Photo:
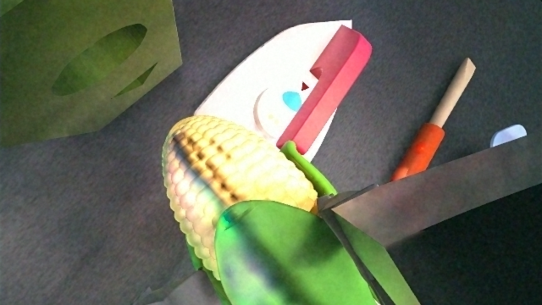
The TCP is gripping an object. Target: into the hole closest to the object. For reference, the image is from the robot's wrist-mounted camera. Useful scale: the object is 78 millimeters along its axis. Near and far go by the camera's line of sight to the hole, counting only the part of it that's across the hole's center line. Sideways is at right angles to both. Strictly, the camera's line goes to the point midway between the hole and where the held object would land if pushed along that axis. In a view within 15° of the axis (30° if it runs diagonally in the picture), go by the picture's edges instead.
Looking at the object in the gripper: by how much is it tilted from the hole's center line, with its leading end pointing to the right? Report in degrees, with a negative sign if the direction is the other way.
3.0
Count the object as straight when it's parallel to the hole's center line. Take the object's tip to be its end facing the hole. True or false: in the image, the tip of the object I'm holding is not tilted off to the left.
True
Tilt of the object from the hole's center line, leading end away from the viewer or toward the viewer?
Away
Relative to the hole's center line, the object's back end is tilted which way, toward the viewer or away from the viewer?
Toward
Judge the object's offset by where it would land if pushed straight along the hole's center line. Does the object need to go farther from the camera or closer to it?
Farther from the camera, by 2 mm.
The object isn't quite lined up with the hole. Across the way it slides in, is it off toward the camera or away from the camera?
toward
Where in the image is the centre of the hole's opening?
(102, 60)
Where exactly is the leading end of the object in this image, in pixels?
(177, 122)
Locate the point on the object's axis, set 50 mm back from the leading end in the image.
(284, 253)
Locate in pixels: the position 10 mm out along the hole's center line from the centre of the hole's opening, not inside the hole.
(129, 89)
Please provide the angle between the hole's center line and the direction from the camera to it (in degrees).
74.9°
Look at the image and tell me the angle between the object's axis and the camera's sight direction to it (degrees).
79.5°
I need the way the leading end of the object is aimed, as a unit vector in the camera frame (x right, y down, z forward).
[-0.62, -0.78, -0.07]
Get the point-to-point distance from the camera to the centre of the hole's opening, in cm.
9.9 cm
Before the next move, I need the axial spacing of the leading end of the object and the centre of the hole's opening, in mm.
25 mm
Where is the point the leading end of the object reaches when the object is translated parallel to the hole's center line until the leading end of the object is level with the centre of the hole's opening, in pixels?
(112, 50)
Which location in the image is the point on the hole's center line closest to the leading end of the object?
(167, 131)
